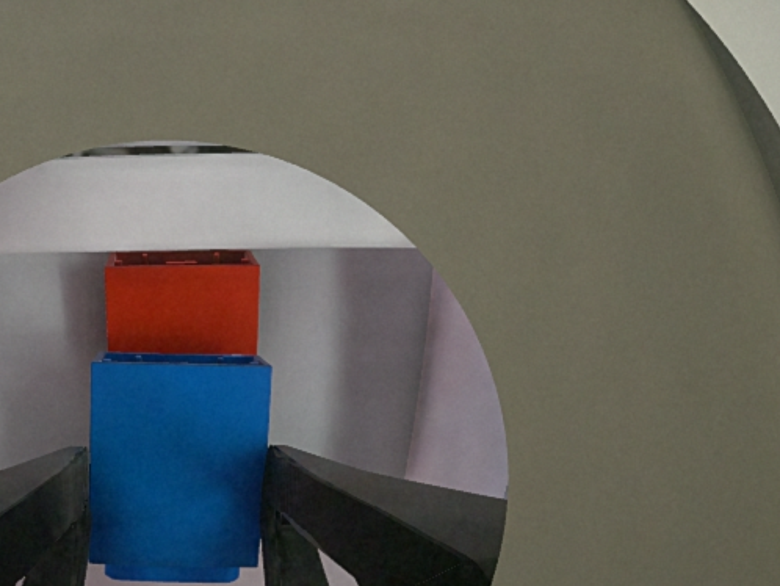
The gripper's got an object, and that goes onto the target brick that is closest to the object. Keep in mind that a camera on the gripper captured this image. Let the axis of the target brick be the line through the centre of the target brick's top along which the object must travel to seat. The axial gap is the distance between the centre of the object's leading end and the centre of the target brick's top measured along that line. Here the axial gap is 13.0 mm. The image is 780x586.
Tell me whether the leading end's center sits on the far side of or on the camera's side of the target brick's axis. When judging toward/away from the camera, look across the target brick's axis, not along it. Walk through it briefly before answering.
Leading end at (176, 448), target brick at (183, 355)
Gap along the axis ≈ 13.0 mm
Pushed straight on, it lands at (175, 419)
Its miss has a component of 63.5 px away from the camera
Scale that way ≈ 4.24 px/mm
Offset = 63.5 / 4.24 = 15.0 mm
So: Far side
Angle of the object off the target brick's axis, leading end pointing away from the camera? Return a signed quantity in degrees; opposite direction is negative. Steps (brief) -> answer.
If it were straight, the object would be seen about 29° from end-on
It's seen about 15° from end-on
Its back end leans 29 - 15 = 14° towards the camera, so its leading end points away from the camera
So: 14
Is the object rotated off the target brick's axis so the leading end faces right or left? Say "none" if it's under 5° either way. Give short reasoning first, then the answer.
Leading end at (176, 448)
10 mm back along its center line: (177, 461)
If it were straight, that would be at (176, 473)
The difference has a component of 1.0 px right
At about 5.34 px/mm, that's 1.0 / 5.34 = 0.2 mm
Its back end leans asin(0.2 / 10) = 1° that way, so its leading end points left
So: none
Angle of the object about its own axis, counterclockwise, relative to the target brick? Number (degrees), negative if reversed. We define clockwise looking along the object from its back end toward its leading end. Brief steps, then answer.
Across its leading end, its midline runs from (97, 445) to (254, 449)
Matched to the target brick, that would run from (97, 448) to (254, 446)
So it's rolled about 2° clockwise
So: -2
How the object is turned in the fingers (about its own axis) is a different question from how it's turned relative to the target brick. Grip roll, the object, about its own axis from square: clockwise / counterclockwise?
Clockwise
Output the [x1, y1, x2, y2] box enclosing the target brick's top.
[103, 264, 261, 436]
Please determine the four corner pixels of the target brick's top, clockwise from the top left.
(103, 266), (261, 264), (254, 435), (110, 436)
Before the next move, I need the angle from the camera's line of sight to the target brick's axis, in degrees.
21
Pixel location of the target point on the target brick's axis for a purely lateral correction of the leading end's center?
(184, 379)
